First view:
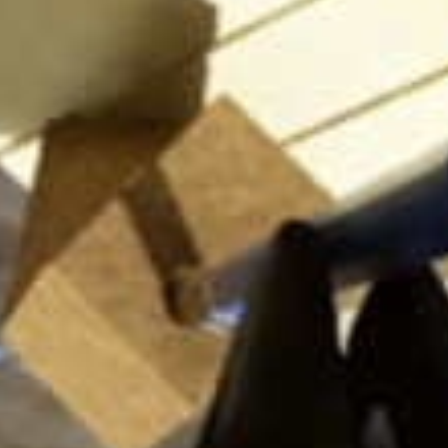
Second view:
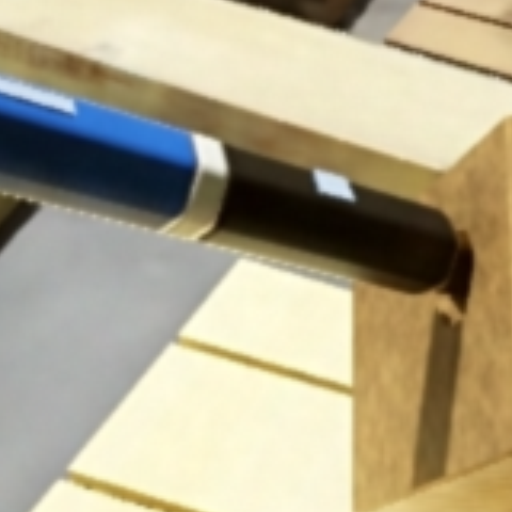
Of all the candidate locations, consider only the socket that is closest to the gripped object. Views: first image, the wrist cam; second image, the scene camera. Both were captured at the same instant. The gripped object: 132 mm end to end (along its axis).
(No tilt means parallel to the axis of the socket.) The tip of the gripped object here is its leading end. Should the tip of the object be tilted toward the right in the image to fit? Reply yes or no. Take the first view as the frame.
no
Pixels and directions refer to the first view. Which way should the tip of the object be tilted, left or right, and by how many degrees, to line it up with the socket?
Left, 6 degrees
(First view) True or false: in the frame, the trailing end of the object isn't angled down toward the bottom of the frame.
False
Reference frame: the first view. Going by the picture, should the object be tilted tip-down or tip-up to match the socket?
tip-down
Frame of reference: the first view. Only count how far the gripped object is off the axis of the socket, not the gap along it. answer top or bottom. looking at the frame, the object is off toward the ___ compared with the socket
bottom
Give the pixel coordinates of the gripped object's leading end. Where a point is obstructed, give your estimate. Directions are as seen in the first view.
(201, 305)
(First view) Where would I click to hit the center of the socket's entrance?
(190, 297)
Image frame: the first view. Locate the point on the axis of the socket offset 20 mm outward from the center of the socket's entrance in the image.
(233, 254)
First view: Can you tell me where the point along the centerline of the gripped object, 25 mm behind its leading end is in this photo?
(236, 290)
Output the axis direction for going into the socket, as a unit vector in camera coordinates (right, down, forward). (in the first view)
[-0.28, 0.48, 0.83]
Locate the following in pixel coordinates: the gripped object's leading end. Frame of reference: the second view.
(443, 256)
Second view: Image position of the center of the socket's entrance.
(453, 278)
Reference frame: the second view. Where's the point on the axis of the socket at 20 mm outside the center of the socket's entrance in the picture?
(231, 253)
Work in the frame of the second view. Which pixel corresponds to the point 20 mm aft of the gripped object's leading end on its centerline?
(240, 200)
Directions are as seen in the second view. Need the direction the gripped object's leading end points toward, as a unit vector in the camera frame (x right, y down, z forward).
[0.78, 0.21, 0.59]
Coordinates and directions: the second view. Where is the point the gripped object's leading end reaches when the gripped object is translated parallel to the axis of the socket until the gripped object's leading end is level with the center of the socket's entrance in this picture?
(454, 258)
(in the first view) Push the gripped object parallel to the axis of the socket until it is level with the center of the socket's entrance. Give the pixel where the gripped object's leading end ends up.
(199, 307)
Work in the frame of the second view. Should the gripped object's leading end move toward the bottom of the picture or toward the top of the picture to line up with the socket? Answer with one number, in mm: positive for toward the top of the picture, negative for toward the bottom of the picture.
-2
